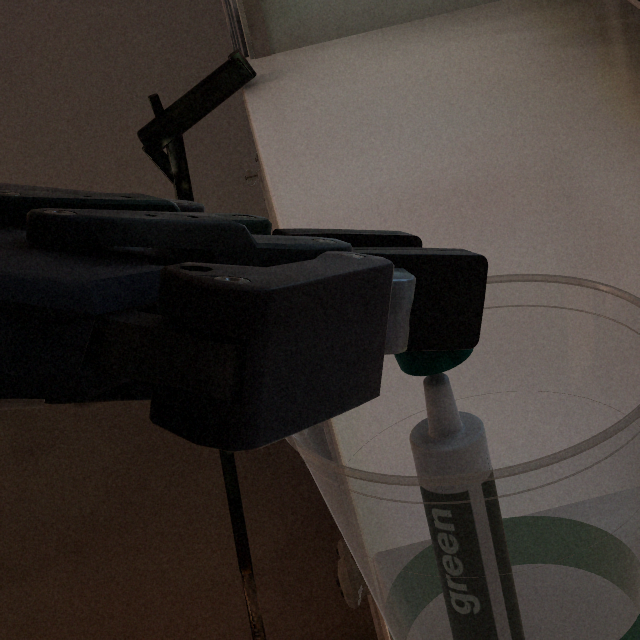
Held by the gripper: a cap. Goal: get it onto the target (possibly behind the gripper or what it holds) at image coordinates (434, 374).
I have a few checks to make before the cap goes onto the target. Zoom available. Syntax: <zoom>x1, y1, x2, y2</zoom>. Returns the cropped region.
<zoom>360, 300, 490, 430</zoom>
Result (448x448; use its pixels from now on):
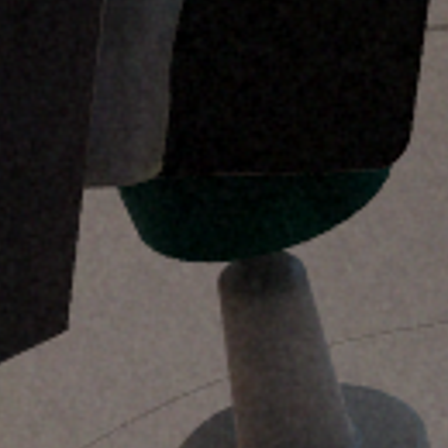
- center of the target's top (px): (257, 255)
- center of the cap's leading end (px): (266, 195)
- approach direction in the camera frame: [0.21, 0.87, 0.44]
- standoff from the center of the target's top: 4 mm
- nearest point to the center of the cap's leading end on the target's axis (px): (248, 209)
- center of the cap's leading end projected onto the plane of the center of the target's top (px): (275, 241)

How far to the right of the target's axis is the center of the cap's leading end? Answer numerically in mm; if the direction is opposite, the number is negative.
1

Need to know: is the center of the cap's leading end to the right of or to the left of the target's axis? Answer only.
right

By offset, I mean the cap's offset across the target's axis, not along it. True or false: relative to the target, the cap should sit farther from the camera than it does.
False

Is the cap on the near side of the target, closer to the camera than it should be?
No

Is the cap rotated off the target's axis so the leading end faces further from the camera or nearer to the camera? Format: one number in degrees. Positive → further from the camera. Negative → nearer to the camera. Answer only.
2.3

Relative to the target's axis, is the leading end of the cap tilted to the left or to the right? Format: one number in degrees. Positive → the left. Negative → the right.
-9.2
